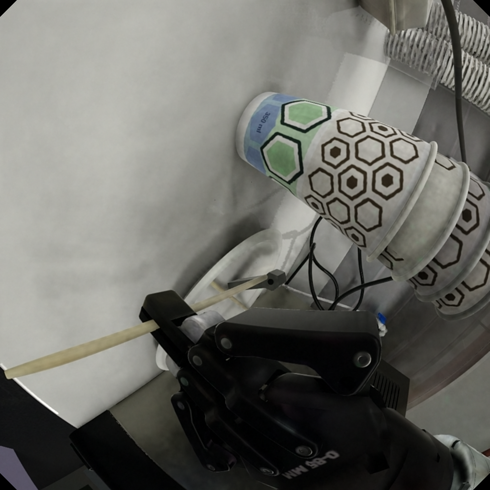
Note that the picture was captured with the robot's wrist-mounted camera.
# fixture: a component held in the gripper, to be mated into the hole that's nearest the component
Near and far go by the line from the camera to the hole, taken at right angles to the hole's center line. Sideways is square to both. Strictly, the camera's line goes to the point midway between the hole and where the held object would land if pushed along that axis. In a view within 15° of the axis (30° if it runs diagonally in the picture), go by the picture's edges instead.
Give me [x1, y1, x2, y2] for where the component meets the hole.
[210, 240, 310, 340]
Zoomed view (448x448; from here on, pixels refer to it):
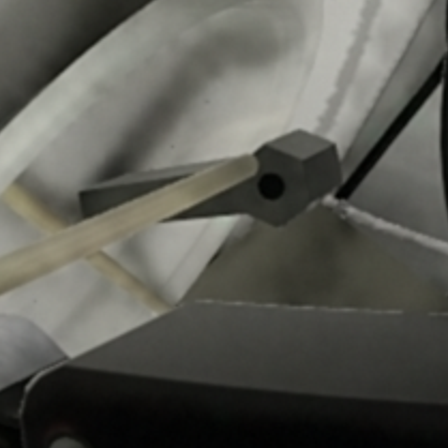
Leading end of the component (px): [247, 164]
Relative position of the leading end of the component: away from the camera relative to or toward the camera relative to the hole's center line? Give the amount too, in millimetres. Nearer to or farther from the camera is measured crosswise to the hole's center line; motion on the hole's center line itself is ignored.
Toward, 9 mm
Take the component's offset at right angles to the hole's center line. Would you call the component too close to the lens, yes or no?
Yes
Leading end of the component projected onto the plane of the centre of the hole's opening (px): [289, 146]
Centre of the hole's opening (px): [271, 186]
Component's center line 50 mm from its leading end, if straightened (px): [146, 208]
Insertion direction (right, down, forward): [0.46, -0.04, 0.89]
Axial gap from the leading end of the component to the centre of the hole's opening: 28 mm
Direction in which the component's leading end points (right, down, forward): [0.46, -0.05, 0.89]
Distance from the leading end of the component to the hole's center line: 12 mm
